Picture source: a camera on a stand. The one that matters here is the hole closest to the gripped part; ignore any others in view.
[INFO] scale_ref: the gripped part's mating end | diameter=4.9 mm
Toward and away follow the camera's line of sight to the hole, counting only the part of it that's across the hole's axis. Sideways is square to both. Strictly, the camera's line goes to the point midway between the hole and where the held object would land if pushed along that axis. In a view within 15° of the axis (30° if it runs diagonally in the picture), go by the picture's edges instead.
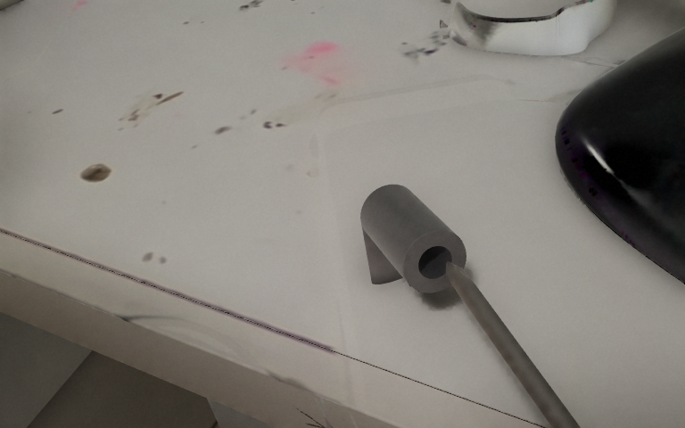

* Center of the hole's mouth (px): [435, 262]
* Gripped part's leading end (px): [447, 262]
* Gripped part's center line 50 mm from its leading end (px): [549, 403]
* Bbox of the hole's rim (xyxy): [418, 246, 451, 278]
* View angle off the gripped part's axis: 48.5 degrees
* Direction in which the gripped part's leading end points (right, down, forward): [-0.35, -0.57, 0.74]
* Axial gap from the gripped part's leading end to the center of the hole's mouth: 5.7 mm
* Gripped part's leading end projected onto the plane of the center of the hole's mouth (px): [438, 253]
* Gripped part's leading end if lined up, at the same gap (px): [443, 271]
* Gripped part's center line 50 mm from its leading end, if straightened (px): [544, 363]

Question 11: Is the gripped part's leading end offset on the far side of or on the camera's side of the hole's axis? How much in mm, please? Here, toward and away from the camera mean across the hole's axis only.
Camera's side, 1.5 mm

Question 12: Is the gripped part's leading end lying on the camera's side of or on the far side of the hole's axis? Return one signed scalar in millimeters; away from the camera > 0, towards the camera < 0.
-1.5

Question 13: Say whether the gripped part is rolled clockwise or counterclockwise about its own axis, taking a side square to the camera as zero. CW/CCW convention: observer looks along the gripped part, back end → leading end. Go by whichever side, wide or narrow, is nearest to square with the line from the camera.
Counterclockwise

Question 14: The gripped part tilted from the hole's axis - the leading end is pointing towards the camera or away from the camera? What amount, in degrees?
Towards, 12.9 degrees
